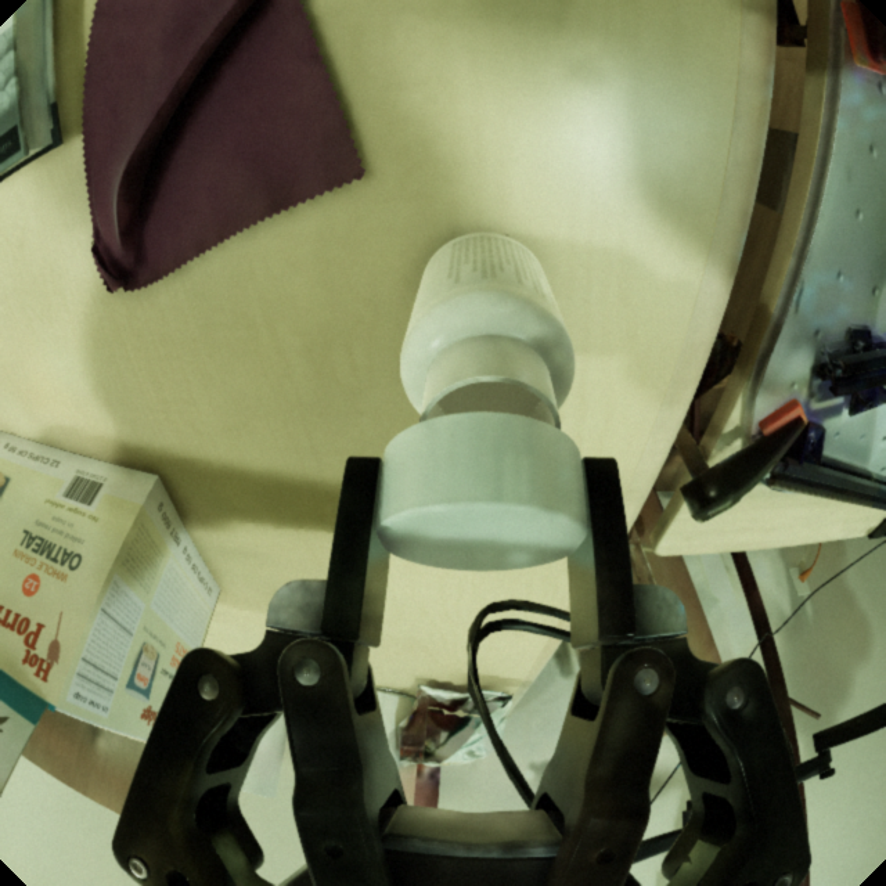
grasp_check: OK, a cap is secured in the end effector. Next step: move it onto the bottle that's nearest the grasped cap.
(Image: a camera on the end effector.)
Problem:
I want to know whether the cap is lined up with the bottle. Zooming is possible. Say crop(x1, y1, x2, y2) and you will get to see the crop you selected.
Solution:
crop(350, 300, 690, 640)
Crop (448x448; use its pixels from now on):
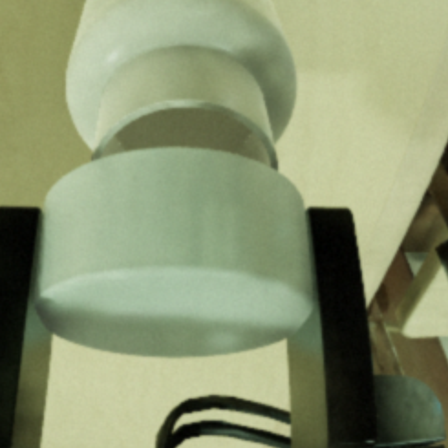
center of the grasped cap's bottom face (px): (173, 221)
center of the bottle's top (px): (184, 178)
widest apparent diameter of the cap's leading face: 261 px
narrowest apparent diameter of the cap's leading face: 125 px
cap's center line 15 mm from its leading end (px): (173, 305)
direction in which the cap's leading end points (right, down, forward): [0.05, -0.86, 0.52]
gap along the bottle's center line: 0.0092 m
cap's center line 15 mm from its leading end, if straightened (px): (173, 293)
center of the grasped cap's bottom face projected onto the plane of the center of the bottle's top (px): (173, 184)
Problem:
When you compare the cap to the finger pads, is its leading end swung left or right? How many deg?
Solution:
left, 0.1°
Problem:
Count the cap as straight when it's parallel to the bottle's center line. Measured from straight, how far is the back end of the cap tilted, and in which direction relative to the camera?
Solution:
15.2°, away from the camera
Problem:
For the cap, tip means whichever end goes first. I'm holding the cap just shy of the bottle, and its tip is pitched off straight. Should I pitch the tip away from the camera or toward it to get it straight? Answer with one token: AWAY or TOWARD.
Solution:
AWAY
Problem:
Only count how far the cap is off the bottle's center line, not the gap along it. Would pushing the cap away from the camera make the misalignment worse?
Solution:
Yes
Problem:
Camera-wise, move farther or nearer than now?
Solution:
Nearer
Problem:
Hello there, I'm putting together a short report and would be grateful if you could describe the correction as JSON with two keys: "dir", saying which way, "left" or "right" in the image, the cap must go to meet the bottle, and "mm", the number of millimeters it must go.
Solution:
{"dir": "right", "mm": 2.0}
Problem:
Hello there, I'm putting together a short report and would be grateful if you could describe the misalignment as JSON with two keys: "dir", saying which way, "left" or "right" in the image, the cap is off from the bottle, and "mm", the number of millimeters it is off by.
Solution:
{"dir": "left", "mm": 2.0}
